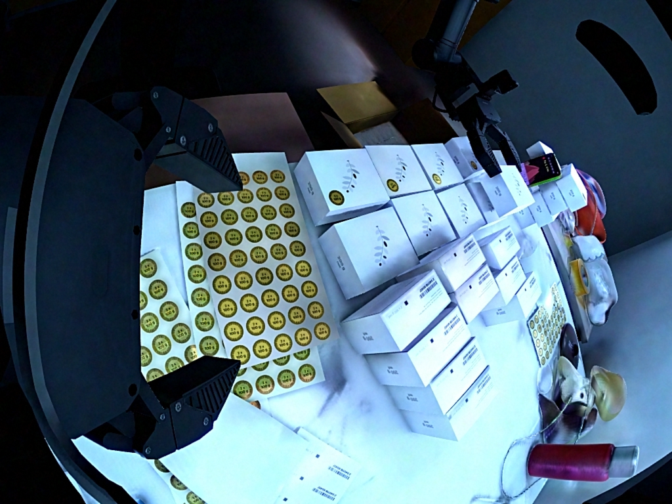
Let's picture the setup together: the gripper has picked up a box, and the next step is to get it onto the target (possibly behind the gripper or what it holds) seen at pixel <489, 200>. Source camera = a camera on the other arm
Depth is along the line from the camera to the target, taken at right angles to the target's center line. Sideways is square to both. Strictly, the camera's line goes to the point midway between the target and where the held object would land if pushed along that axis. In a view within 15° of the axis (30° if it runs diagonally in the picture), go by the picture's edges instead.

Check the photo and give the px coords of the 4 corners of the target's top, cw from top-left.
[468, 182], [491, 180], [508, 217], [487, 224]
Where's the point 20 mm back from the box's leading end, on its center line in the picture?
[507, 190]
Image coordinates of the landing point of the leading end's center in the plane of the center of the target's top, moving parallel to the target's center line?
[491, 200]
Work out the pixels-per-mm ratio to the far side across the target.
0.2
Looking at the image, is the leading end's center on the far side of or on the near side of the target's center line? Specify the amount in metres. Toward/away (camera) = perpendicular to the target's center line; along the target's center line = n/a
Can't tell exactly from this view: probably between 0.0010 m to the far side and 0.0210 m to the far side. I'd look again from closer, or from another side.
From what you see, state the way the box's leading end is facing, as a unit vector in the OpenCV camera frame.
[-0.42, 0.36, 0.83]
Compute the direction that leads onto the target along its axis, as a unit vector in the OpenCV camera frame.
[-0.45, 0.32, 0.84]
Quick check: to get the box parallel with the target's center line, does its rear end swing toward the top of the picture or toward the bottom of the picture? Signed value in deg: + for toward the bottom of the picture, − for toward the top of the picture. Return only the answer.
3
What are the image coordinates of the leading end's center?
[499, 195]
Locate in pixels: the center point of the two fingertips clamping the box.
[511, 185]
